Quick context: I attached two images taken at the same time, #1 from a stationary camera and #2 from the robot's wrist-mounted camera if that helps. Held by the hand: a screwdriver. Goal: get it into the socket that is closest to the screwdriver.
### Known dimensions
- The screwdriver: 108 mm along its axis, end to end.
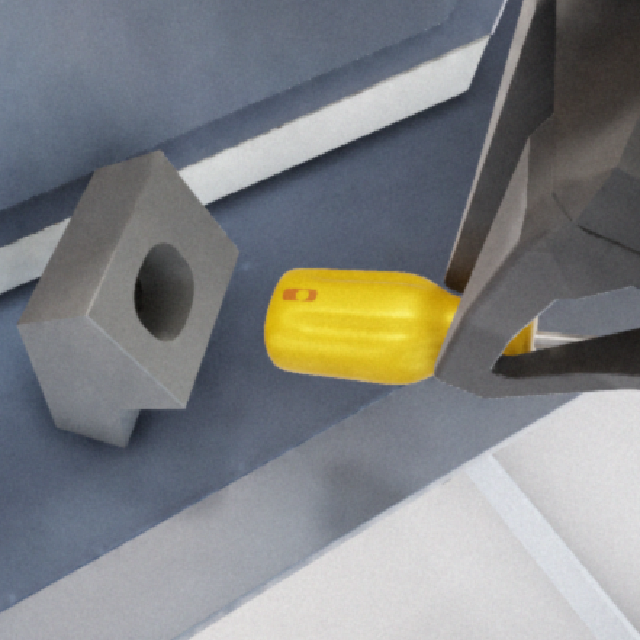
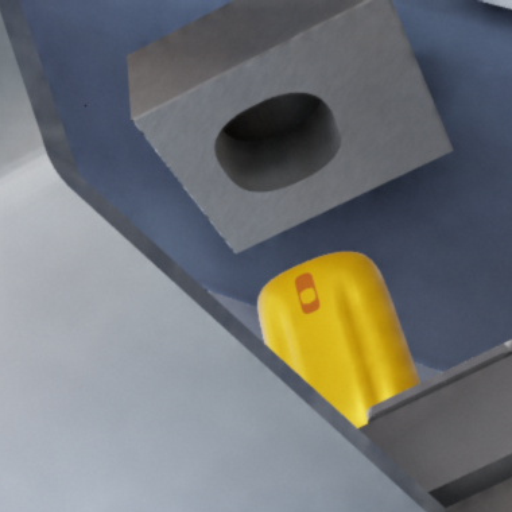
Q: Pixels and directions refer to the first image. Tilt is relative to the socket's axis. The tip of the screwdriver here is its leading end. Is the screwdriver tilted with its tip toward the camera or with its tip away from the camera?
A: It's tilted 8° with its tip toward the camera.

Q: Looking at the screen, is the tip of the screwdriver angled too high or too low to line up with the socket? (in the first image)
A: Too high

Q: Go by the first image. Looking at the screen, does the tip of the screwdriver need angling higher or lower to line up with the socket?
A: Lower

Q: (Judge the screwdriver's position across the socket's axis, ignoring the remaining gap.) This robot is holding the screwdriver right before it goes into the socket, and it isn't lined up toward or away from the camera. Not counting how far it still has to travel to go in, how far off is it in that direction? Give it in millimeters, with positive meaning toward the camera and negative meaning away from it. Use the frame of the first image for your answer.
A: -8.4 mm

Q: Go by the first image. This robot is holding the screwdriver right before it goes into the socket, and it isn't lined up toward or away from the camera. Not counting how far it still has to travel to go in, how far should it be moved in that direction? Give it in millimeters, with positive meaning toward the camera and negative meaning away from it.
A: +8.4 mm

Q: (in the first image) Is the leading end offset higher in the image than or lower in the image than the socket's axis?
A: lower

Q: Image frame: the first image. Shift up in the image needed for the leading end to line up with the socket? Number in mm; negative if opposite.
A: 11.2
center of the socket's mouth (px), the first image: (165, 291)
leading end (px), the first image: (278, 318)
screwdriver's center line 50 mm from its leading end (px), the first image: (475, 334)
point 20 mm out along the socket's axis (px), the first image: (222, 283)
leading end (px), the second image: (317, 280)
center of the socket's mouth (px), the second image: (279, 144)
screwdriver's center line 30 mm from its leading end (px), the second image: (353, 406)
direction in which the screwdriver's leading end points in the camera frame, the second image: [-0.26, -0.81, 0.52]
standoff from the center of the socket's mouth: 31.3 mm
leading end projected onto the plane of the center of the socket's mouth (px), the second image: (292, 190)
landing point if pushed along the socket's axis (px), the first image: (187, 327)
